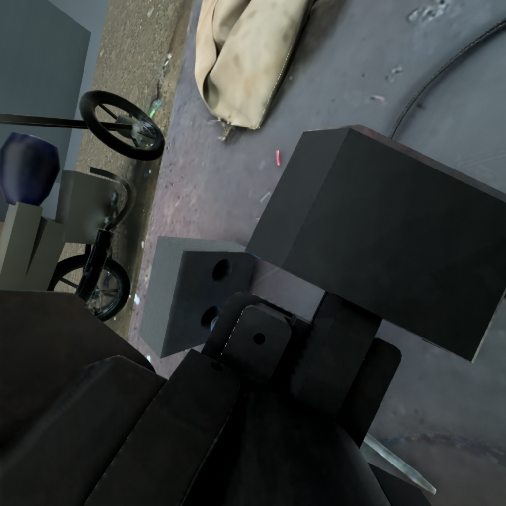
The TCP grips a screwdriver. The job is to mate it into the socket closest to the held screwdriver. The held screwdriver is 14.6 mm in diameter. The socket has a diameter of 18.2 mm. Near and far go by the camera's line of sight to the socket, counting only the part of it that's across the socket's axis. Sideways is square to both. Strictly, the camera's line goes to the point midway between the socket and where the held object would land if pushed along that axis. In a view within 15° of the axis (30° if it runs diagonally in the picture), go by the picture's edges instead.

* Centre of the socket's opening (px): (210, 317)
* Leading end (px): (215, 321)
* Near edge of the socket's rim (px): (204, 312)
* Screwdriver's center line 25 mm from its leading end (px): (240, 341)
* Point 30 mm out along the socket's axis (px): (239, 339)
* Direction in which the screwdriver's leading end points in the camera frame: [-0.75, -0.39, 0.53]
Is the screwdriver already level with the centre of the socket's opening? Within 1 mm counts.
No
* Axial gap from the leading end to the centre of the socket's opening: 5.2 mm
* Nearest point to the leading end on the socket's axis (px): (215, 320)
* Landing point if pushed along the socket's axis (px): (210, 318)
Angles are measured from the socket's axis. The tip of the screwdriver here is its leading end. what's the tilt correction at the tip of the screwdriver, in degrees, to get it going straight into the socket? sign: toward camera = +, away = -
-5.0°
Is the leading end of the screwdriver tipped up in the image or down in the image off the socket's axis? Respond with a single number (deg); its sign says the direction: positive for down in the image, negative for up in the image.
-0.8
